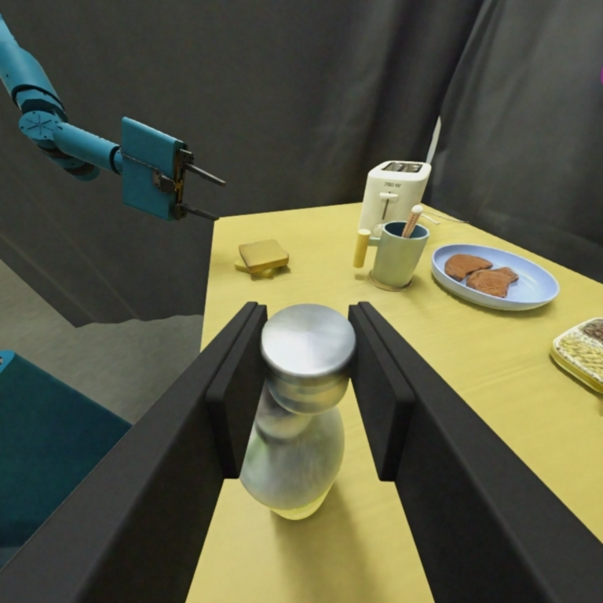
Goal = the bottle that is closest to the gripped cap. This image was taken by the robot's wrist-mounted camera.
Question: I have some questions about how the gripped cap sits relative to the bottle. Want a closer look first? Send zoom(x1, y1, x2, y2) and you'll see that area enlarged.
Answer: zoom(140, 280, 360, 500)
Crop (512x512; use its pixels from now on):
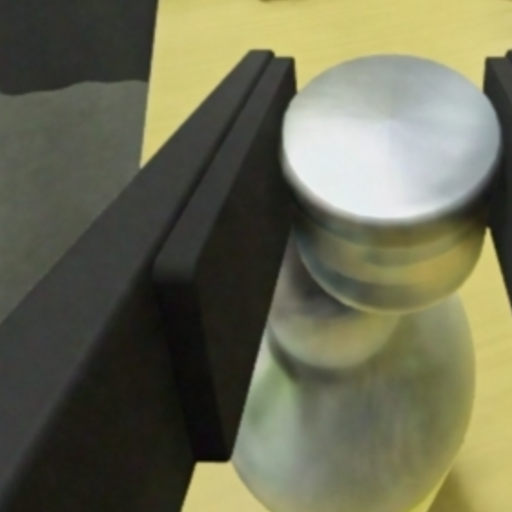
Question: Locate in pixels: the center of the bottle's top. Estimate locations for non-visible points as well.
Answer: (326, 235)
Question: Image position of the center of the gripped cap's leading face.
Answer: (389, 220)
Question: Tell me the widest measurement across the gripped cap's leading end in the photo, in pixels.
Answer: 188
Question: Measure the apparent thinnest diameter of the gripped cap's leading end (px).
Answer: 169
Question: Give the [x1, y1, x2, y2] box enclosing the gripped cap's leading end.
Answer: [296, 148, 484, 317]
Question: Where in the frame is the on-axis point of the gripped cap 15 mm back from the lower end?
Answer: (390, 157)
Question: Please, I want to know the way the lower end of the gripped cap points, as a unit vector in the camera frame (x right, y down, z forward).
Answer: [0.02, 0.79, 0.61]
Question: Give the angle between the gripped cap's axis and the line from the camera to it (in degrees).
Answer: 33
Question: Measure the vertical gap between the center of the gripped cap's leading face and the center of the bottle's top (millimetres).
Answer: 7.7
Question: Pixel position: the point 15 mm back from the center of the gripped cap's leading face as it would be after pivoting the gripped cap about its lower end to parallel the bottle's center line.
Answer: (390, 164)
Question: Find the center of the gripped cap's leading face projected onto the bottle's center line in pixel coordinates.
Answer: (321, 212)
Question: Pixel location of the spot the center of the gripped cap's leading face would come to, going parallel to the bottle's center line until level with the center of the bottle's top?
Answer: (389, 243)
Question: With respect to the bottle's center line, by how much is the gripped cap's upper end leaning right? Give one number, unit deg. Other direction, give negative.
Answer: 0
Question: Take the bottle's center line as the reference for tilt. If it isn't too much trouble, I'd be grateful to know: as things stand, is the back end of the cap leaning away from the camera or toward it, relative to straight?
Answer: Away
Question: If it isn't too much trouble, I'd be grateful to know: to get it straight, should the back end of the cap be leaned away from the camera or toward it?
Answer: Toward
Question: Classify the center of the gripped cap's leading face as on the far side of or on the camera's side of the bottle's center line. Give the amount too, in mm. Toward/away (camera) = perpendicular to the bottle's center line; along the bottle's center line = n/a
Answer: 2.6 mm to the camera's side
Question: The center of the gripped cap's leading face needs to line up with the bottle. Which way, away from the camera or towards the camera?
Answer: away
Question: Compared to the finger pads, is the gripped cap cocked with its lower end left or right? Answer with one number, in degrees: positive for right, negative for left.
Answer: 0
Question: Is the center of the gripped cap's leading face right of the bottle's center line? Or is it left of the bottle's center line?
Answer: right
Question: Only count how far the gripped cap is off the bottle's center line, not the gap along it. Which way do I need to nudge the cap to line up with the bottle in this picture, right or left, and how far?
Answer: Left, 10.5 mm
